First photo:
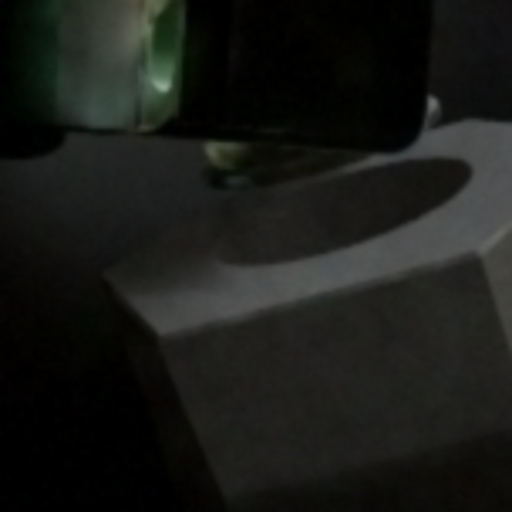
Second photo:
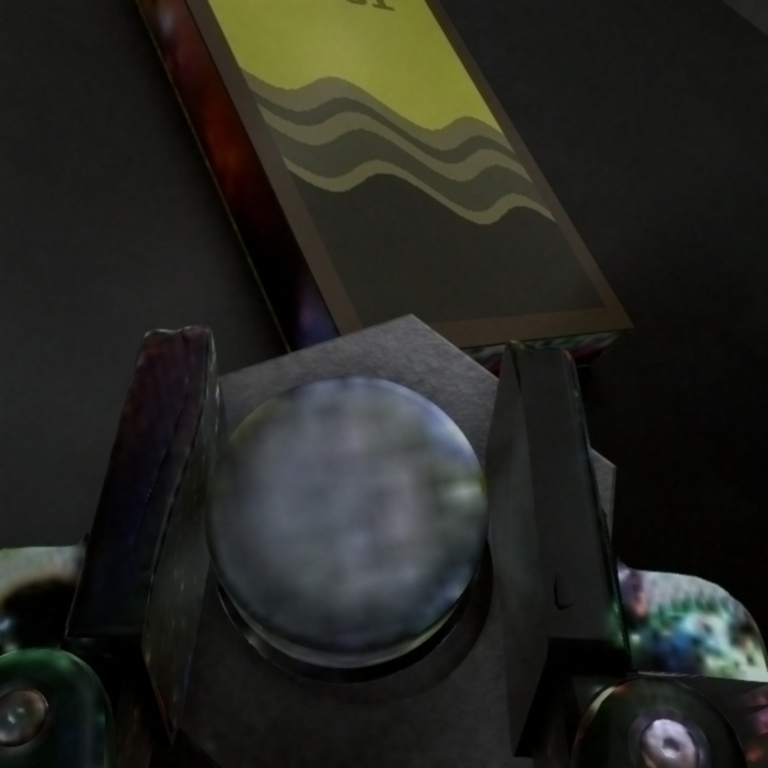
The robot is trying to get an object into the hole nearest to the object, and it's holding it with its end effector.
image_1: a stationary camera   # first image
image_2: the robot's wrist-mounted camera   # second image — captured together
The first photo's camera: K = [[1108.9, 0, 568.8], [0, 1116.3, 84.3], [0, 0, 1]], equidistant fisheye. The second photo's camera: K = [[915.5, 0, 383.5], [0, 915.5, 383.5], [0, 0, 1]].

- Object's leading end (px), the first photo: (323, 148)
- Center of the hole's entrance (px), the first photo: (341, 207)
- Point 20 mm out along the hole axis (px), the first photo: (293, 58)
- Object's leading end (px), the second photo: (347, 545)
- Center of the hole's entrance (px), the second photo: (369, 557)
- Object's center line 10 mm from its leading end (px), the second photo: (346, 524)
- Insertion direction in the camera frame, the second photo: [-0.03, 0.37, 0.93]
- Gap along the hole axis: 7.4 mm
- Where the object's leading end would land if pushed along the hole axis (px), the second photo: (347, 556)
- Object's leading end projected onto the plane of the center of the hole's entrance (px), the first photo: (340, 202)

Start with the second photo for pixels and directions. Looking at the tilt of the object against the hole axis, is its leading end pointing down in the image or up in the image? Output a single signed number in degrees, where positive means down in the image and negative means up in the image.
+2

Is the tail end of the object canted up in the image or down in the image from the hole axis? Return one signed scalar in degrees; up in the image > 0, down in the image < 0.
+2

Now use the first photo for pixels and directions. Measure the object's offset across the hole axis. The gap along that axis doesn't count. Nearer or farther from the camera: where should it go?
nearer

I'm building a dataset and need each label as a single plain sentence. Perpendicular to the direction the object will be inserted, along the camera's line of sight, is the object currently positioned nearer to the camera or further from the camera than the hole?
It is positioned further from the camera.
